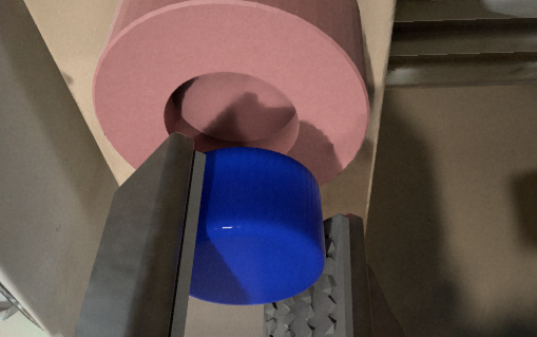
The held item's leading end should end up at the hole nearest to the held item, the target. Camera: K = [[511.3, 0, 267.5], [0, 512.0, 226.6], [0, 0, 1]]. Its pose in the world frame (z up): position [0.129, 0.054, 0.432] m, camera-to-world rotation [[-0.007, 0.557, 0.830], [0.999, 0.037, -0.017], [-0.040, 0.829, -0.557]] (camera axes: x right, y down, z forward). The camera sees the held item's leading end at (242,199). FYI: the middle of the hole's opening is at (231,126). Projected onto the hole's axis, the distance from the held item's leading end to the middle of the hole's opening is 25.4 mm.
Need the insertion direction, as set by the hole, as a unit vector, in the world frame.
[0.00, 0.00, -1.00]

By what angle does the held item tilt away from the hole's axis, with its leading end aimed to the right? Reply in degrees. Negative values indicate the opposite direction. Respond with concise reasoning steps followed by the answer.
Leading end at (242,199)
10 mm back along its center line: (242,241)
If it were straight, that would be at (239,241)
The difference has a component of 3.5 px to the right
At about 5.23 px/mm, that's 3.5 / 5.23 = 0.7 mm
Its tail end leans asin(0.7 / 10) = 4° that way, so its leading end points to the left
=> -4

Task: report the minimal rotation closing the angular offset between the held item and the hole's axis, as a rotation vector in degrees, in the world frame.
[4, 0, 0]

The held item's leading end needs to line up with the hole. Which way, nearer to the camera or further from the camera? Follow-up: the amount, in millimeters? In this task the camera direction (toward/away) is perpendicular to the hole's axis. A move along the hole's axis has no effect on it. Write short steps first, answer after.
Leading end at (242,199), hole at (231,126)
Gap along the axis ≈ 25.4 mm
Pushed straight in, it lands at (250,111)
Its miss has a component of 17.0 px nearer to the camera
Scale that way ≈ 3.12 px/mm
Offset = 17.0 / 3.12 = 5.4 mm
=> further, 5.4 mm

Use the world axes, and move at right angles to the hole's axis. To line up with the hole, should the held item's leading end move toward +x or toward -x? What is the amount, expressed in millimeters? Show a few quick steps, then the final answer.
Move to the right ≈ -3.9 mm, along [0.11, 0.99, 0.00]
Move further from the camera ≈ 5.5 mm, along [0.99, -0.11, 0.00]
x: -3.9 × 0.11 + 5.5 × 0.99 = 5.0 mm
=> +x, 5.0 mm

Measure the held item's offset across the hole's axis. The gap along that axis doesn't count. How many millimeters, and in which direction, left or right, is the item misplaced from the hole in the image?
3.9 mm, right

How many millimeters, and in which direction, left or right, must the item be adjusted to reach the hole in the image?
3.9 mm, left

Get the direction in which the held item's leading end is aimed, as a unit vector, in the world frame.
[0.00, -0.07, -1.00]

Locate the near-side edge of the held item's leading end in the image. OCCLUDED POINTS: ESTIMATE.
(249,146)

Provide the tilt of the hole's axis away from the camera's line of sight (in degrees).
45°
